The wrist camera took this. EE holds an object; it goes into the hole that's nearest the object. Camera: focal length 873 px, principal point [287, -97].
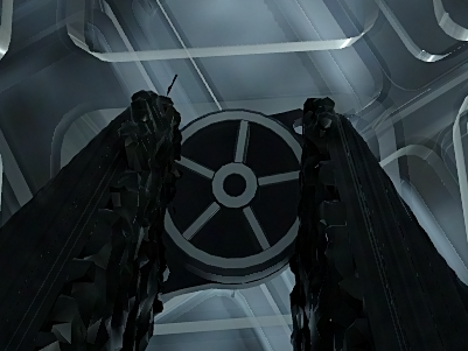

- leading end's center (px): [234, 202]
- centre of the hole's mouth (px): [231, 208]
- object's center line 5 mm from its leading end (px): [234, 189]
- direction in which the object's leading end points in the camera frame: [-0.05, 0.58, 0.81]
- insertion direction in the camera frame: [-0.03, 0.41, 0.91]
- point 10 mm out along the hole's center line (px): [229, 200]
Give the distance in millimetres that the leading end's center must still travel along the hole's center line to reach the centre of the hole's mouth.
Unclear from nearly end-on: about 1 to 13 mm. A side view would help.
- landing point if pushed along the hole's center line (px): [234, 204]
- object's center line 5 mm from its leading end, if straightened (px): [233, 198]
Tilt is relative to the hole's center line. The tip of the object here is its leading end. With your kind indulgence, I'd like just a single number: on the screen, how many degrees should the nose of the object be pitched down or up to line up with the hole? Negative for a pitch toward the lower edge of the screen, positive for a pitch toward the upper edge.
+11.1°
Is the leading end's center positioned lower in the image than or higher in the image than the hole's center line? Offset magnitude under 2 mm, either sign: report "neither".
neither
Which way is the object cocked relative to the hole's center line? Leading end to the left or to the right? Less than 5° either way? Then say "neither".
neither
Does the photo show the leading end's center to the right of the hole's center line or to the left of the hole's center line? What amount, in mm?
right, 0.4 mm
